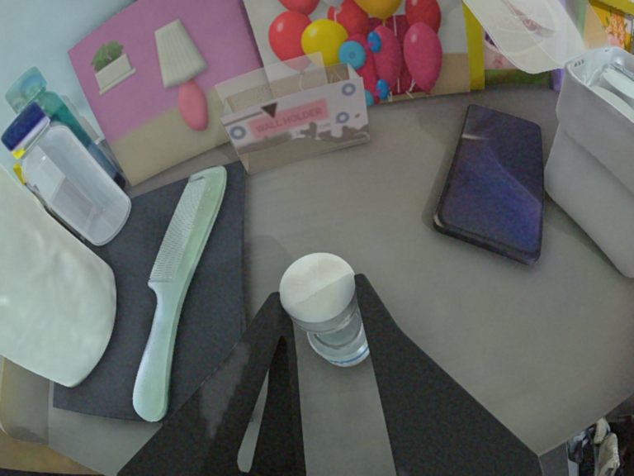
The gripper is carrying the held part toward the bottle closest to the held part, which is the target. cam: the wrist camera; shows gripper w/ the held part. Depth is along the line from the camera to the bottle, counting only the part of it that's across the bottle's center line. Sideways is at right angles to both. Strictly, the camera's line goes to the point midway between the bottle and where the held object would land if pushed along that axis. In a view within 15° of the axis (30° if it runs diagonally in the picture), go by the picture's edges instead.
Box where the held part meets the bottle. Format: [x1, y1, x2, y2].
[260, 240, 420, 400]
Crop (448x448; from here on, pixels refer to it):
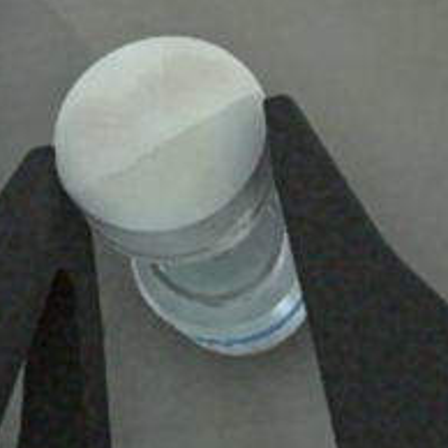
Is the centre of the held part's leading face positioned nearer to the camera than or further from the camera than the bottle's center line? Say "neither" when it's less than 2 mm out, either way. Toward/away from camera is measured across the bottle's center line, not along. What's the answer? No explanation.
Further
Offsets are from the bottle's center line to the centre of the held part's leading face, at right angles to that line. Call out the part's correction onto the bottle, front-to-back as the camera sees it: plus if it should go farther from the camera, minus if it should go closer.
-6 mm
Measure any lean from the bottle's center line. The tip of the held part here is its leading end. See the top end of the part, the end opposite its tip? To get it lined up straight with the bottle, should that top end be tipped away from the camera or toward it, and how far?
Toward the camera, 4 degrees.
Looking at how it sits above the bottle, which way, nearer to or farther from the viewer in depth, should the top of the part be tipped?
Toward the viewer
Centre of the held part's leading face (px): [176, 166]
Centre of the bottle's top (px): [212, 233]
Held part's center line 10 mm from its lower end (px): [160, 134]
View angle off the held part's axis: 26°
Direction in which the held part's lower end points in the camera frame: [0.22, 0.58, 0.79]
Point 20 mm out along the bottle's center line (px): [189, 192]
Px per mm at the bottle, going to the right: 6.8
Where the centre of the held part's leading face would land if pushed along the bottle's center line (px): [194, 198]
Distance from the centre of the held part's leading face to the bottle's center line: 6 mm
